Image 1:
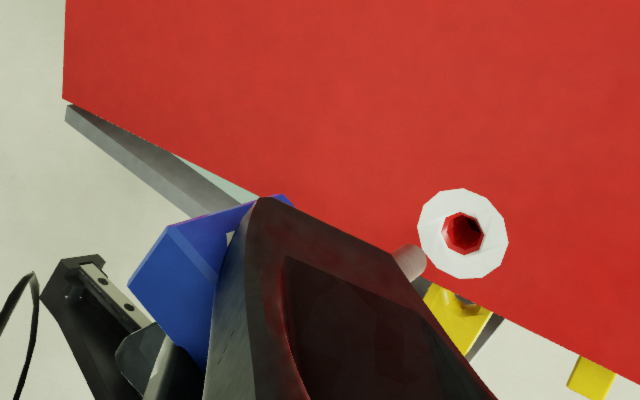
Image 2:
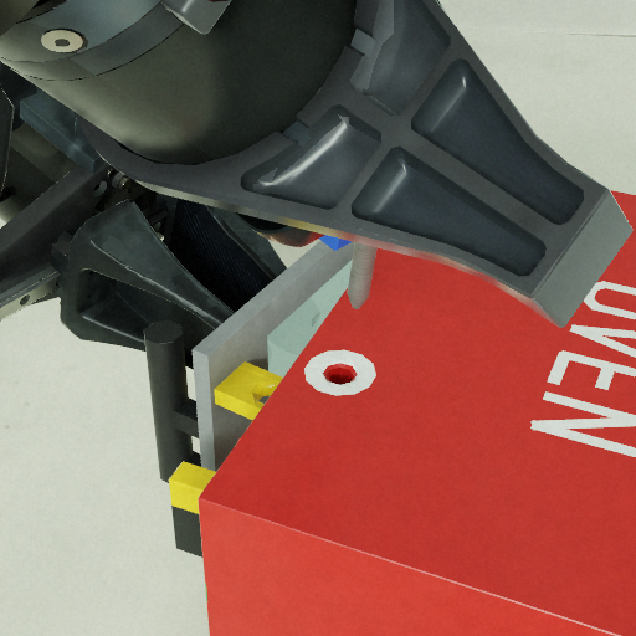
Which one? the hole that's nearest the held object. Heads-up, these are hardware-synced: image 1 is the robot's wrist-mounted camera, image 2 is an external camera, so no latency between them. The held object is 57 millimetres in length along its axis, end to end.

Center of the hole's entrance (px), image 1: (461, 234)
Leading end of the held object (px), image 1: (419, 253)
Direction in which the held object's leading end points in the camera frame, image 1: [0.46, -0.16, 0.87]
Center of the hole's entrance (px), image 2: (340, 372)
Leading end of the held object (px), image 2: (356, 307)
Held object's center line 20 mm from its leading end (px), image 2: (365, 250)
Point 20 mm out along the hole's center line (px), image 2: (341, 316)
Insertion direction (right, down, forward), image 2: [0.00, 0.80, 0.60]
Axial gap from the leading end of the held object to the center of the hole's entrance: 25 mm
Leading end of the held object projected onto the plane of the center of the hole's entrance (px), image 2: (353, 376)
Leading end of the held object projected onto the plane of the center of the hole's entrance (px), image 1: (468, 217)

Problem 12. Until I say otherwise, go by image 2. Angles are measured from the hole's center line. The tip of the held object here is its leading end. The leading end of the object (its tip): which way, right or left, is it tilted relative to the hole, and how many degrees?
Left, 6°

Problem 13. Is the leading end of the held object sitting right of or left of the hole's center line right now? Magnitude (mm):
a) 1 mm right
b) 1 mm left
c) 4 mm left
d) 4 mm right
d

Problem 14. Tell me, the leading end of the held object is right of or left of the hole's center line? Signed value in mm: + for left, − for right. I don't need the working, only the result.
-4

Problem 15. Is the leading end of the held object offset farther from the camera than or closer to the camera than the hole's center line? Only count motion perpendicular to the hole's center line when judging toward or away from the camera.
Closer

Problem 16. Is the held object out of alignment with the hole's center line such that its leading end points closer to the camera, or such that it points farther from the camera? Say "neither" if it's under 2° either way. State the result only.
Farther

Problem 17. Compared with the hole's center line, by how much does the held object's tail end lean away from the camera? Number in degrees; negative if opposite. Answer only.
-7

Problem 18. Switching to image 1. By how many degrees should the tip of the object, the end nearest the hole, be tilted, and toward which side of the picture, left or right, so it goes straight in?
6° to the right

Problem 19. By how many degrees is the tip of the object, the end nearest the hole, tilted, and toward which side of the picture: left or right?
6° to the left
